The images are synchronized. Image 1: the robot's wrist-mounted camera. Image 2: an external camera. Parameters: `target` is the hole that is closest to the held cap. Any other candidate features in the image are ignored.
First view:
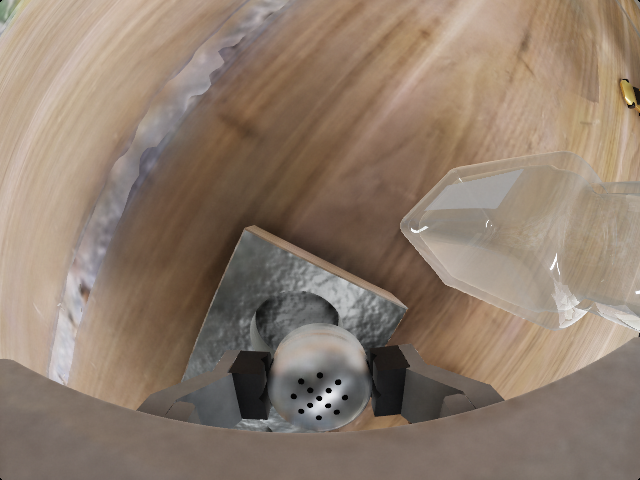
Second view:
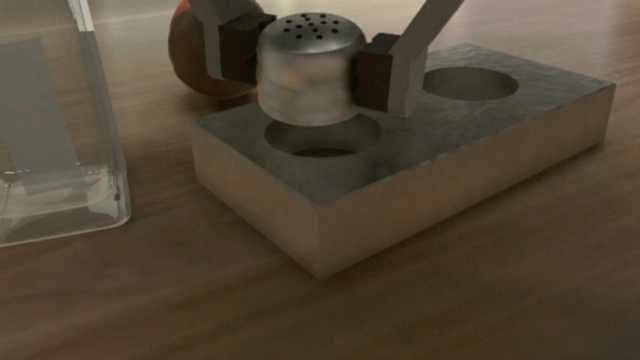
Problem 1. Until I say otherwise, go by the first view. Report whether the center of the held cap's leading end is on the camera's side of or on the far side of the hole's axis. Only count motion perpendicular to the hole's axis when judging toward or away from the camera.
Far side
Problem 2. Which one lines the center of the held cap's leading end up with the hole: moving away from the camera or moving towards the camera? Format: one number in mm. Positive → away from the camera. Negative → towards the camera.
-10
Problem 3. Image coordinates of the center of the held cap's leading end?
(320, 367)
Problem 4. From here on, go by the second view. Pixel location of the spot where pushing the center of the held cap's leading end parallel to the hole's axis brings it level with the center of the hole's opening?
(313, 114)
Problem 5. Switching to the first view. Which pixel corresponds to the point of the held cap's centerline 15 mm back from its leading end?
(319, 386)
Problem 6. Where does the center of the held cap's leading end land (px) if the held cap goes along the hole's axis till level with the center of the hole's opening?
(318, 358)
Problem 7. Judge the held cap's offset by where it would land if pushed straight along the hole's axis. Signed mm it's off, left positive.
-7 mm
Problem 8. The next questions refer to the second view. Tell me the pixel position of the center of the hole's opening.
(323, 131)
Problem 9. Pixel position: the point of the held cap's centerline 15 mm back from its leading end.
(311, 49)
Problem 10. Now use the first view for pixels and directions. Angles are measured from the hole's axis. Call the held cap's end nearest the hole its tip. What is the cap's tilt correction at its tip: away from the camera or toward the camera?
The tip needs 9° toward the camera.
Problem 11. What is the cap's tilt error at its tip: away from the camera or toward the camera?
The tip is off by 9° away from the camera.
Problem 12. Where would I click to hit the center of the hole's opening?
(296, 335)
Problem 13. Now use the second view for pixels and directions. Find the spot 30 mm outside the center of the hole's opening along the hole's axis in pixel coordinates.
(320, 25)
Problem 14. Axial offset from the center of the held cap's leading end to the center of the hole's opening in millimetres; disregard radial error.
6 mm
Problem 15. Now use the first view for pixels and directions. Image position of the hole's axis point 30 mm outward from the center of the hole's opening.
(296, 384)
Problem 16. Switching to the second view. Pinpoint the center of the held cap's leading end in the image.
(313, 95)
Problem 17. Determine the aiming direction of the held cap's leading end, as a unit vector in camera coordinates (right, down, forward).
[0.02, 0.78, 0.63]
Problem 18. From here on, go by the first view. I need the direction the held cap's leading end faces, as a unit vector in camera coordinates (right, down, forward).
[0.01, 0.05, 1.00]
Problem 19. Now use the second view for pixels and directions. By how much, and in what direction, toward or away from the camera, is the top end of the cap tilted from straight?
10° toward the camera
